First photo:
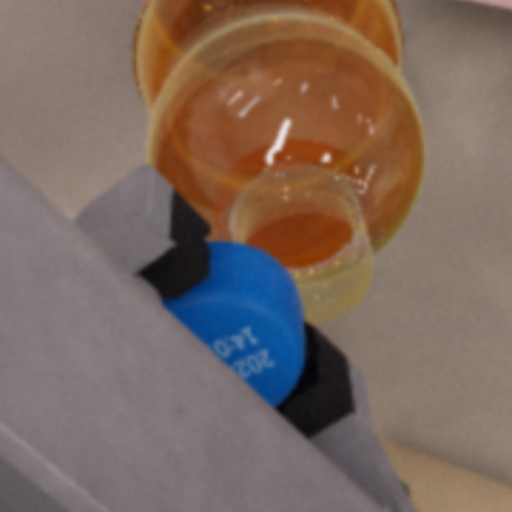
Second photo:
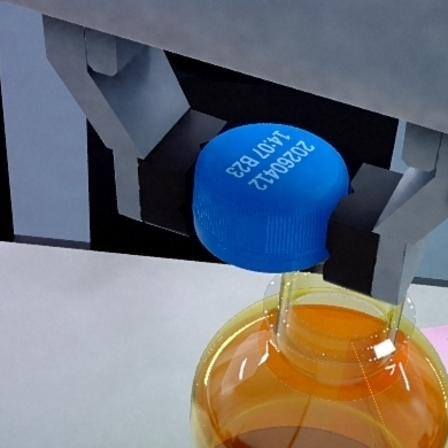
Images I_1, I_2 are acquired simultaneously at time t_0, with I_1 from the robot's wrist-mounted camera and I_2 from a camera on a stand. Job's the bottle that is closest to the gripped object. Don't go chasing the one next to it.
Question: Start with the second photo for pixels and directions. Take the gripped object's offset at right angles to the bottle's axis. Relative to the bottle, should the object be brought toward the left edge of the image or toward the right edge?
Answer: It should be brought toward the right edge.

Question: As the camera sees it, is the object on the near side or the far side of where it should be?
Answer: the near side

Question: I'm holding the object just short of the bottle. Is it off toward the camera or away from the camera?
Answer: It's off toward the camera.
